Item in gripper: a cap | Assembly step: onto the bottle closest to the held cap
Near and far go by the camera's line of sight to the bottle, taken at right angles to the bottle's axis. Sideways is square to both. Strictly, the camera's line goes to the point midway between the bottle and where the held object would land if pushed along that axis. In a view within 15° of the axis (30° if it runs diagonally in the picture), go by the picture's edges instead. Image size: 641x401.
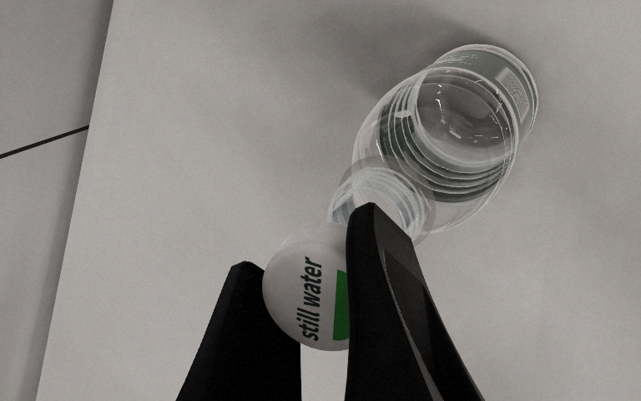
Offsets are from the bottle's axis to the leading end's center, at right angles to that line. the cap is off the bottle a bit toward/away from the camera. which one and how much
away, 4 mm

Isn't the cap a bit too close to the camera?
No

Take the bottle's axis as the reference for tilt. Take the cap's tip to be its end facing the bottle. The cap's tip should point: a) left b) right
b

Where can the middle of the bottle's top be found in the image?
(365, 226)

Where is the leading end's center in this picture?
(333, 275)

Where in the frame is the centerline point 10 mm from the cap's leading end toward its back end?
(321, 296)

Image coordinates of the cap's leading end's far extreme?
(302, 311)

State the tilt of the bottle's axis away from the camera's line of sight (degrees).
32°

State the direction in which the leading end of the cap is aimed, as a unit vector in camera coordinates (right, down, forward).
[0.32, -0.40, 0.86]

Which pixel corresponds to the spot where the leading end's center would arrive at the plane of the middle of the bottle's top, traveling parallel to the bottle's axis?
(363, 240)

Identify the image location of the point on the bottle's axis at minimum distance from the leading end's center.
(334, 260)

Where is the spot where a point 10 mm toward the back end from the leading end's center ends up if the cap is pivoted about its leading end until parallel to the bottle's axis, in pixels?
(317, 294)
